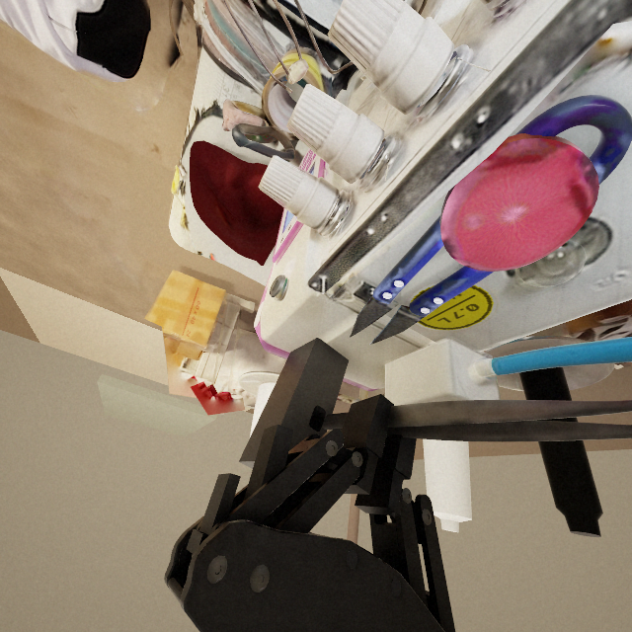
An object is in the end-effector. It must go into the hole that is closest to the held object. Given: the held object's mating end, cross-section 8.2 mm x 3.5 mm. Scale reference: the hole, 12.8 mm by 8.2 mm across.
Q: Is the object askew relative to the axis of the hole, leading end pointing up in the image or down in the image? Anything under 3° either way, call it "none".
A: Up
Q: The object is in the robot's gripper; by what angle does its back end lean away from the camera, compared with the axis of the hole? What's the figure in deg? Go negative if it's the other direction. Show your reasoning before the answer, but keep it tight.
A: If it were straight, the object would be seen about 37° from end-on
It's seen about 28° from end-on
Its back end leans 37 - 28 = 9° toward the camera, so its leading end points away from the camera
So: -9
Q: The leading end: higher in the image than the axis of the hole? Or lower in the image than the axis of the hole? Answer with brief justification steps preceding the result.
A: Leading end at (326, 421), hole at (317, 418)
Gap along the axis ≈ 4.7 mm
Pushed straight in, it lands at (321, 422)
Its miss has a component of 5.1 px down in the image
Scale that way ≈ 1.95 px/mm
Offset = 5.1 / 1.95 = 2.6 mm
So: Lower
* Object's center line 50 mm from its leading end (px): (387, 421)
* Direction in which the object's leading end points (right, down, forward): [-0.45, 0.31, 0.84]
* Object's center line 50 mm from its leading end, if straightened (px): (399, 408)
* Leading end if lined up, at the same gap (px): (322, 417)
